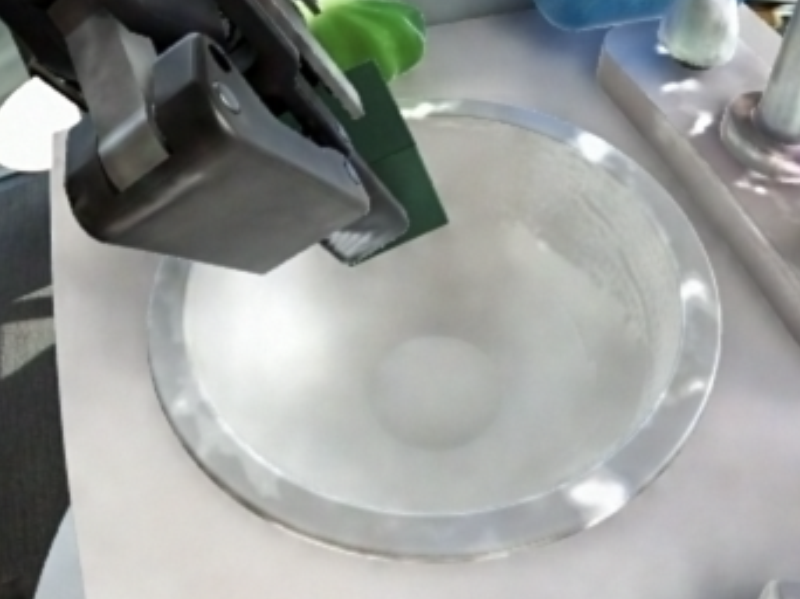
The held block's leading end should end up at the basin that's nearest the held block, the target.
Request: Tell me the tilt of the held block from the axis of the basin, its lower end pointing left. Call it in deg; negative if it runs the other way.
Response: -14

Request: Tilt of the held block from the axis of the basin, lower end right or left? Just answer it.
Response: Right

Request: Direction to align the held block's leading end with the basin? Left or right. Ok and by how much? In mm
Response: Right, 13.6 mm

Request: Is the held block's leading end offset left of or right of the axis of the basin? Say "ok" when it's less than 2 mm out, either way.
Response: Left

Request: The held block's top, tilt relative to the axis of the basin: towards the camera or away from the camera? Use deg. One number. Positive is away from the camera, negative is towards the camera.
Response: -9

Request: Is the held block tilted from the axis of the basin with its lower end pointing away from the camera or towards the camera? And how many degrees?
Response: Away, 9°

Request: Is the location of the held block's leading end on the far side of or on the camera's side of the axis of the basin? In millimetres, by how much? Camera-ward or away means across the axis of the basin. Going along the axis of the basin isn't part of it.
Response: Far side, 23.0 mm

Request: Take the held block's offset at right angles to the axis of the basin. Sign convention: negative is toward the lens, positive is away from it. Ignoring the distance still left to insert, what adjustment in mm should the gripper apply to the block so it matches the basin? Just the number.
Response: -23.0
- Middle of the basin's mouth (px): (433, 272)
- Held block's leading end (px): (380, 200)
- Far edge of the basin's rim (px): (419, 115)
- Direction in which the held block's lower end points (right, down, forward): [0.28, 0.35, 0.89]
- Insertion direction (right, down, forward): [0.04, 0.51, 0.86]
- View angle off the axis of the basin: 40°
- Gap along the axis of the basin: 7.2 mm
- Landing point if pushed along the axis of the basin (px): (382, 217)
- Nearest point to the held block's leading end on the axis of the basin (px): (432, 255)
